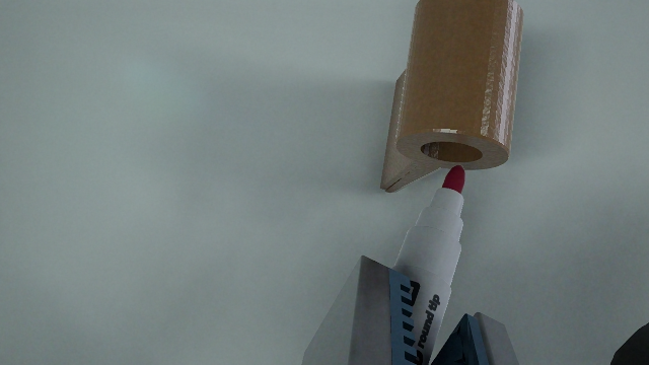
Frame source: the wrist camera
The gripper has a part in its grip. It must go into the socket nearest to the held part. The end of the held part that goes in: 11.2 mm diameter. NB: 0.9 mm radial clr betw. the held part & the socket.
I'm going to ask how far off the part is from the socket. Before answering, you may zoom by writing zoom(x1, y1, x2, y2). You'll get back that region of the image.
zoom(330, 80, 580, 330)
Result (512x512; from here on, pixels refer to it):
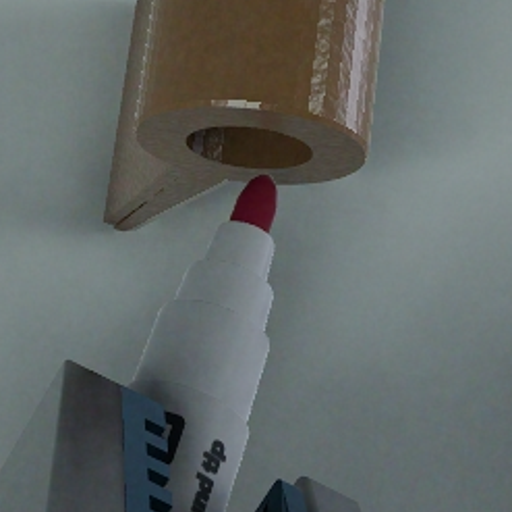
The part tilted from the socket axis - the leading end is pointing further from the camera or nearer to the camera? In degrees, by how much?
14° further
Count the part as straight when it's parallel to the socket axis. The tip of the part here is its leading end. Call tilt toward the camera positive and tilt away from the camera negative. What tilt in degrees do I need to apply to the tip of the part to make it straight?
+14°
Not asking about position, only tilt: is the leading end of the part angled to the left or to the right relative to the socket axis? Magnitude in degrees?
10° right
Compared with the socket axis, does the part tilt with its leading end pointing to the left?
No
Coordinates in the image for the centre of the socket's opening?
(248, 148)
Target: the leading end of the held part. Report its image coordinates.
(266, 177)
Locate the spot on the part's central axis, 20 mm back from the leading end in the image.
(207, 348)
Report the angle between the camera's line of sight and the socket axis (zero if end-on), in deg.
71
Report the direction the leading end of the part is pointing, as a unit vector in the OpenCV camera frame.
[0.37, -0.83, 0.43]
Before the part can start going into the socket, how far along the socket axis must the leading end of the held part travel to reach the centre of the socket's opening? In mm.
3 mm
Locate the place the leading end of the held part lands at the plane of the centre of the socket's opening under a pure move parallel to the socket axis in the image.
(269, 151)
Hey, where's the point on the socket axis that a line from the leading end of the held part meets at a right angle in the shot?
(245, 174)
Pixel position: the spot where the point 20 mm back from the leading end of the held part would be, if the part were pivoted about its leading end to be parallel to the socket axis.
(242, 370)
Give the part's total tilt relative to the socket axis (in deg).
17
